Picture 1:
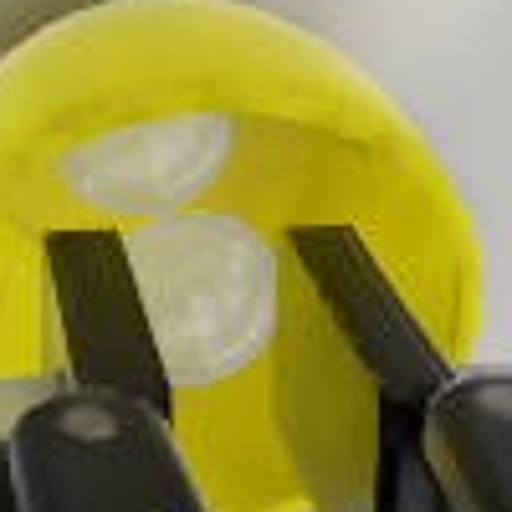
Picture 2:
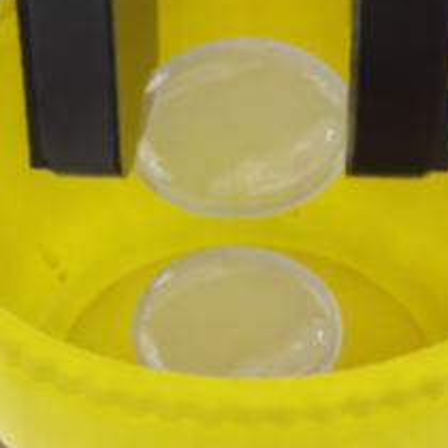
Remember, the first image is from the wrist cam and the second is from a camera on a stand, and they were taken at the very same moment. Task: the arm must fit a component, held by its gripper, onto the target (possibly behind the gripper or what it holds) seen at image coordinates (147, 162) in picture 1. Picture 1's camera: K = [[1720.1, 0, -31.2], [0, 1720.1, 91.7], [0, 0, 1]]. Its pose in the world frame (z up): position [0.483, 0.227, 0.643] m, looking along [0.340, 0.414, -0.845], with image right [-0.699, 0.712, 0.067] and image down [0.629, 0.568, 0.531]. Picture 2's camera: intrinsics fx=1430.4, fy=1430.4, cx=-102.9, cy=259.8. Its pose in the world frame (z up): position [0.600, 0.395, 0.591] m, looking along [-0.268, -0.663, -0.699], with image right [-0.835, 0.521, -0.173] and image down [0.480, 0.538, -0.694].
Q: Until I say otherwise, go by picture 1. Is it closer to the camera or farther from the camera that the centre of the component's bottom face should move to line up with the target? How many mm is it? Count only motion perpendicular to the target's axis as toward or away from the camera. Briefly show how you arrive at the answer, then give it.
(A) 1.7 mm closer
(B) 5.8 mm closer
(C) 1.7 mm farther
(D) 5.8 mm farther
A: Picture 1: leading end at (181, 283), target at (147, 162)
Picture 2: leading end at (237, 149), target at (234, 292)
Let g be the gap along the axis, d the offset away from picture 1's camera, and s the offset to the right in picture 1
s ≈ 0.1 mm
In picture 1 it looks 12.8 mm out along the axis: 0.58 g + 0.81 d = 12.8
In picture 2 it looks 12.1 mm out along the axis: 0.68 g - 0.72 d + 0.14 s = 12.1
Solving: g = 19.6 mm, d = 1.7 mm
Final answer: A

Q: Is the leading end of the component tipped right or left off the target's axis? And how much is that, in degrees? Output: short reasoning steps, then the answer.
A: Leading end at (181, 283)
10 mm back along its center line: (199, 346)
If it were straight, that would be at (199, 348)
The difference has a component of 0.0 px right
At about 10.41 px/mm, that's 0.0 / 10.41 = 0.0 mm
Its back end leans asin(0.0 / 10) = 0° that way
Final answer: 0°
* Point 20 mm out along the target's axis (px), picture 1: (178, 274)
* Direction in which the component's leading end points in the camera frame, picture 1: [-0.06, -0.51, 0.86]
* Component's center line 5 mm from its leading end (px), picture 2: (236, 102)
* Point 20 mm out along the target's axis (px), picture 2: (232, 132)
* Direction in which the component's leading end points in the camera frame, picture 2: [0.17, 0.71, 0.68]
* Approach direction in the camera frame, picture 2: [0.17, 0.69, 0.70]
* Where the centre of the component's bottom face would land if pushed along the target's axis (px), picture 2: (238, 304)
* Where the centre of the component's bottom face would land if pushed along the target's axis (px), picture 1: (151, 173)
